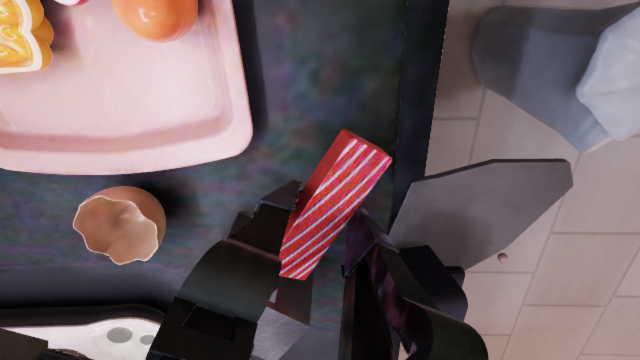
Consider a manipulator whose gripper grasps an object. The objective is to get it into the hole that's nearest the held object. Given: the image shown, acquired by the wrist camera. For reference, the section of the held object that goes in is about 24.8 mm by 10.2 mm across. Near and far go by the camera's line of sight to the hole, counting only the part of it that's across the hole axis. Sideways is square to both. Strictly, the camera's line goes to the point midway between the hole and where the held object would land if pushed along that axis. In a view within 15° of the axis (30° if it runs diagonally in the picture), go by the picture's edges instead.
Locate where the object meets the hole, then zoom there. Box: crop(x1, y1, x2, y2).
crop(190, 90, 460, 360)
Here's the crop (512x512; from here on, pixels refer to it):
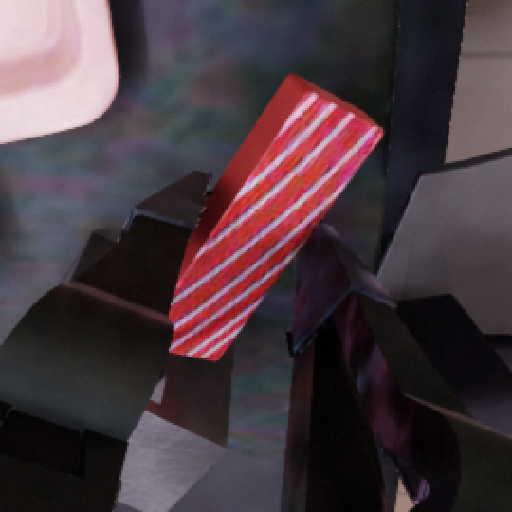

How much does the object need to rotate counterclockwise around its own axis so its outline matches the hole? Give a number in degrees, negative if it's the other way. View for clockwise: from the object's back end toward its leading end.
-22

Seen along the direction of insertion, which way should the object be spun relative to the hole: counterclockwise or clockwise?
It should be spun clockwise.

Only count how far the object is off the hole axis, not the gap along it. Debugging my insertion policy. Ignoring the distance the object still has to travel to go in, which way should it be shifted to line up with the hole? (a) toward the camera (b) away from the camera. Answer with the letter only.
a
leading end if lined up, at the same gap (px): [144, 337]
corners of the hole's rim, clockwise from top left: [82, 331], [167, 372], [160, 404], [70, 362]

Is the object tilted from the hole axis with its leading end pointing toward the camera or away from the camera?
toward

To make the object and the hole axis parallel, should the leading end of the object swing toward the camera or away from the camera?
away
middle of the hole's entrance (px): [120, 367]
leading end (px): [173, 340]

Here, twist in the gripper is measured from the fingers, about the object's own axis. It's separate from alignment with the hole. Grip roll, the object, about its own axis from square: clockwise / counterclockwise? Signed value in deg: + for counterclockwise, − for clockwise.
19
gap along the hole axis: 12.6 mm
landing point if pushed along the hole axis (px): [150, 369]
